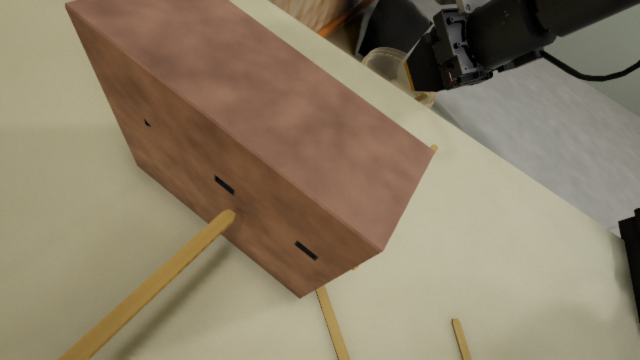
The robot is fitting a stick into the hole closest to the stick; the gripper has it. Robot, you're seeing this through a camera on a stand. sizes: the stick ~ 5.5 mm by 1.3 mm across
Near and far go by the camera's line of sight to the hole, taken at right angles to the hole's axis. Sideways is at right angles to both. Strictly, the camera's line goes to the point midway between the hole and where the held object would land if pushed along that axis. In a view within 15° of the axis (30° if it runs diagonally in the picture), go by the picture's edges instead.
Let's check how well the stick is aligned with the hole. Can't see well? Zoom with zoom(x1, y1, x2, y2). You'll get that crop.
zoom(150, 140, 300, 290)
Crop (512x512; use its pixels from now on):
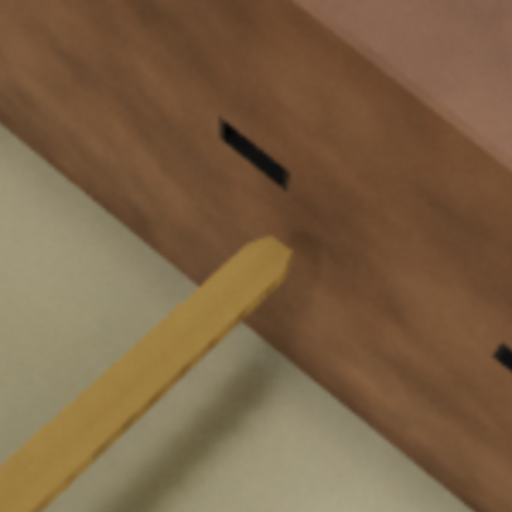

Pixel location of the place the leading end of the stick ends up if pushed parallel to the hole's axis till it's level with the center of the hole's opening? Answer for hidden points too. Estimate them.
(316, 214)

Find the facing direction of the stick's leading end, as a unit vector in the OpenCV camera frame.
[0.56, -0.62, 0.55]

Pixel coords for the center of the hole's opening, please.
(253, 154)

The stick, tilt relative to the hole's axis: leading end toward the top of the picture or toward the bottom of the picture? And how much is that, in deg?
Down, 1°

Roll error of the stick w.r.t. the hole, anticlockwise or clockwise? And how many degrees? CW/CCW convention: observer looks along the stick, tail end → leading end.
Hard to tell from this view: probably between 1° anticlockwise and 31° anticlockwise. A closer look or another angle would help.

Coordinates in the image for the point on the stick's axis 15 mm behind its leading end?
(167, 352)

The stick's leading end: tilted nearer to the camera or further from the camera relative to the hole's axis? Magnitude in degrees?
Nearer, 2°

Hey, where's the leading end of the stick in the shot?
(282, 246)

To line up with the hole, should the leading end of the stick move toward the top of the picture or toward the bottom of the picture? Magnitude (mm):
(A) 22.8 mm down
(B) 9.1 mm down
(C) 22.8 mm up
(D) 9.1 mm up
D

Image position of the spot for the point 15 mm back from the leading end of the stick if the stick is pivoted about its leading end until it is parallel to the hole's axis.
(170, 354)
